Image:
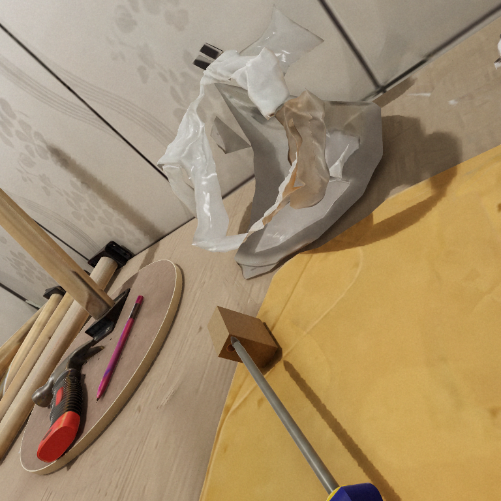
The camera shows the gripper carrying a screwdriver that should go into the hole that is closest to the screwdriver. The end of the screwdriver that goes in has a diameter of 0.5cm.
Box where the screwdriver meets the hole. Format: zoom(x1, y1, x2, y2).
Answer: zoom(180, 290, 280, 390)
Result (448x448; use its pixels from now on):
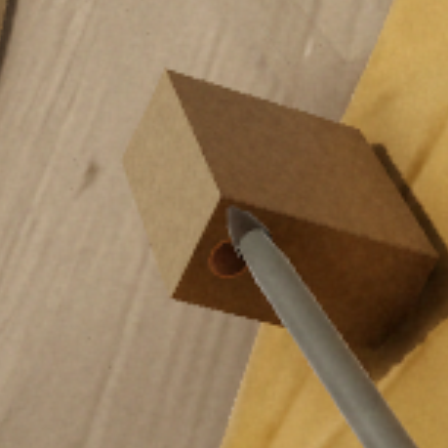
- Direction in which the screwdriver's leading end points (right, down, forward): [-0.36, -0.28, 0.89]
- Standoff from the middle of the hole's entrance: 2 mm
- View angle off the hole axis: 36°
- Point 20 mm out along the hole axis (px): (266, 342)
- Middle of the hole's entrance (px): (230, 258)
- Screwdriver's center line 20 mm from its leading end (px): (281, 284)
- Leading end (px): (231, 210)
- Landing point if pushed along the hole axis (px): (228, 202)
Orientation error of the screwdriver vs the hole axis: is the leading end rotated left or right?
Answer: Left
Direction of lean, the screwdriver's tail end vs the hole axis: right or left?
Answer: Right
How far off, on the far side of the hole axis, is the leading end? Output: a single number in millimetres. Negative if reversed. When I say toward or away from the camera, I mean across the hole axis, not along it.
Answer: -9
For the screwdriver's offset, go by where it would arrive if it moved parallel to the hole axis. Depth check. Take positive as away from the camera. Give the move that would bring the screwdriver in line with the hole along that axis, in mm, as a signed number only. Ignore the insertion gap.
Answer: +9
